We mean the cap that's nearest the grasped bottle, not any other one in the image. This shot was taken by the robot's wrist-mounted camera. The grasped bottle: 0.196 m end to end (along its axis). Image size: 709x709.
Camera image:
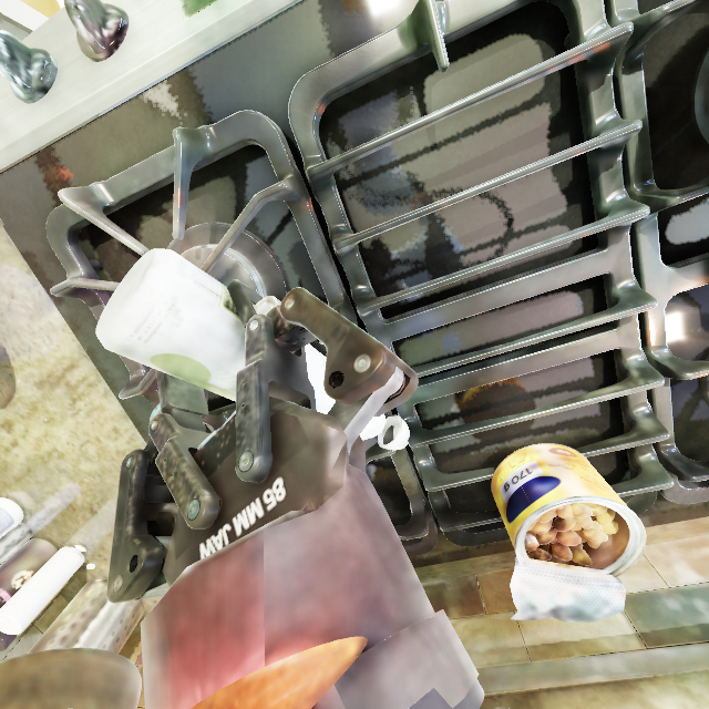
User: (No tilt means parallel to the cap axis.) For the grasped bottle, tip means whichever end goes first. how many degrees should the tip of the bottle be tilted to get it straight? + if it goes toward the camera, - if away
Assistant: +19°

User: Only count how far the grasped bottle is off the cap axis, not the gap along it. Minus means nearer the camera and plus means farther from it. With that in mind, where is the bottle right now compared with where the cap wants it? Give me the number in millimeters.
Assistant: -12 mm

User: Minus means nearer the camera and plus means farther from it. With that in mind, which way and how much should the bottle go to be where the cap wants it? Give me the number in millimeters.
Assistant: +12 mm

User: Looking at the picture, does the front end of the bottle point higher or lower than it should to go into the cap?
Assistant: higher
